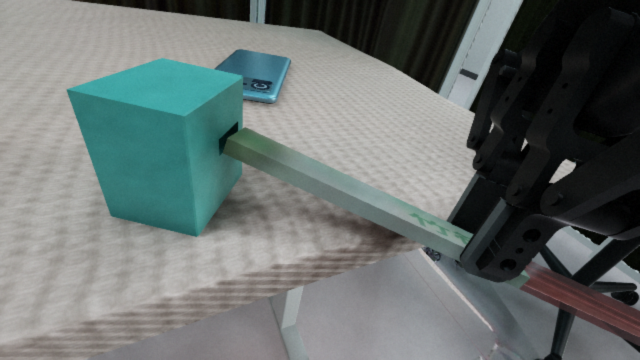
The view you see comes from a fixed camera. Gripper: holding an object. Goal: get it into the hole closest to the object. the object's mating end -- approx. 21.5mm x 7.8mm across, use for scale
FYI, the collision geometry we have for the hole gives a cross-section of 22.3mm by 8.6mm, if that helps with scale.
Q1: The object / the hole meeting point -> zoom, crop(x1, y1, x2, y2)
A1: crop(200, 30, 420, 250)
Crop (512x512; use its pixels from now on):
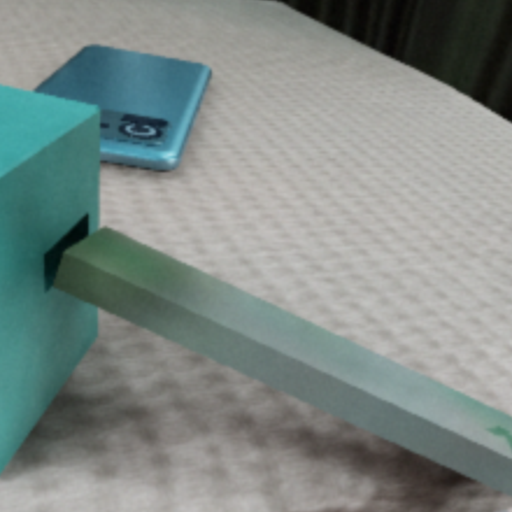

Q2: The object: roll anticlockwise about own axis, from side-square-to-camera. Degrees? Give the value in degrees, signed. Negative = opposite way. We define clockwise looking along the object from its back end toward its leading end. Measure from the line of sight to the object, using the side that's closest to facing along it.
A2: +25

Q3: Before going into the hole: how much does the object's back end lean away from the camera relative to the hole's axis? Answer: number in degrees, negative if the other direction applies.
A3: +5

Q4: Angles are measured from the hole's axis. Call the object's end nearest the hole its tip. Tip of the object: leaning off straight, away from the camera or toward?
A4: Toward

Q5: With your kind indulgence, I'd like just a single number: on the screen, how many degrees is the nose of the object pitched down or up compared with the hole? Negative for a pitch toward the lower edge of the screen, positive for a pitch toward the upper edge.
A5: +12°

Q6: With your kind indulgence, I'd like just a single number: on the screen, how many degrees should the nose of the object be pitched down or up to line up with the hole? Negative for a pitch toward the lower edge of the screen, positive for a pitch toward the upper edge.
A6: -12°

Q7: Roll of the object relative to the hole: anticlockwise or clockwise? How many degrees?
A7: Clockwise, 10°

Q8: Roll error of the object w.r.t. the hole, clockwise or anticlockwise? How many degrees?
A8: Clockwise, 10°

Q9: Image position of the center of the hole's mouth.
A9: (68, 250)

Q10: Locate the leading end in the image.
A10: (79, 253)

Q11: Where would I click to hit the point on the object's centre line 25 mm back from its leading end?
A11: (190, 305)

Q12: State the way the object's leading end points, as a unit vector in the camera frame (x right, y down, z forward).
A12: [-0.91, -0.42, -0.07]

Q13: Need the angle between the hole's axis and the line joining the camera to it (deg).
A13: 69°

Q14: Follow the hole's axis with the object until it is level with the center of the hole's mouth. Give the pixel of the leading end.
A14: (66, 250)

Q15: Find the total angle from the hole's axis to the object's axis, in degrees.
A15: 13°
